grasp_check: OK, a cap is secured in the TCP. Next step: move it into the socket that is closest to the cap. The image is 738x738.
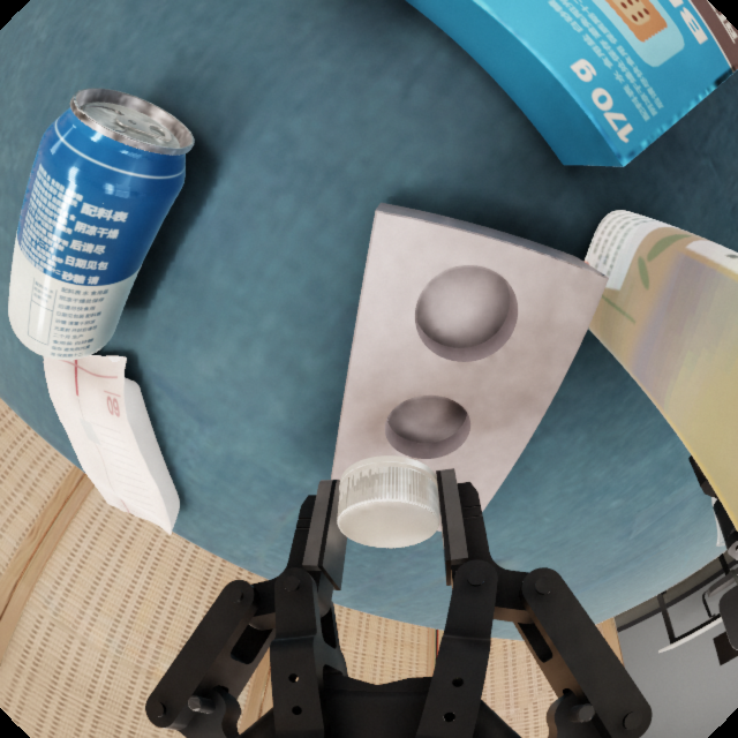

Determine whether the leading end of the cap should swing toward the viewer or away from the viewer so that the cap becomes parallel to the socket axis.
away

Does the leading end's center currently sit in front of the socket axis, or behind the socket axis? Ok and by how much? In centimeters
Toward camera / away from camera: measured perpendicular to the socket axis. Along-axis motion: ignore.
behind, 0.1 cm

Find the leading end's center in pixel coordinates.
[389, 486]

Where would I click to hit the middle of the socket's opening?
[427, 429]

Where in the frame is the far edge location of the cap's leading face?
[390, 511]

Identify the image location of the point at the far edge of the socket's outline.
[426, 459]

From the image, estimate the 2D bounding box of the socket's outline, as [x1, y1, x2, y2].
[384, 395, 470, 458]

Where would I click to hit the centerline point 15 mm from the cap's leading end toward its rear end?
[388, 521]

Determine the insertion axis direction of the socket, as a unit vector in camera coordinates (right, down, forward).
[0.09, -0.54, 0.84]

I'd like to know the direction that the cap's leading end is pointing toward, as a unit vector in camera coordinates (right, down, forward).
[0.06, -0.58, 0.81]

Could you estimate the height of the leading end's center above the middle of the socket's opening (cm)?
3.0 cm

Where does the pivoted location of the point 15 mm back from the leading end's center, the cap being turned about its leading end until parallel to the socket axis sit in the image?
[387, 519]

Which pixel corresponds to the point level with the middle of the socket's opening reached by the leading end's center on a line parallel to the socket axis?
[392, 431]
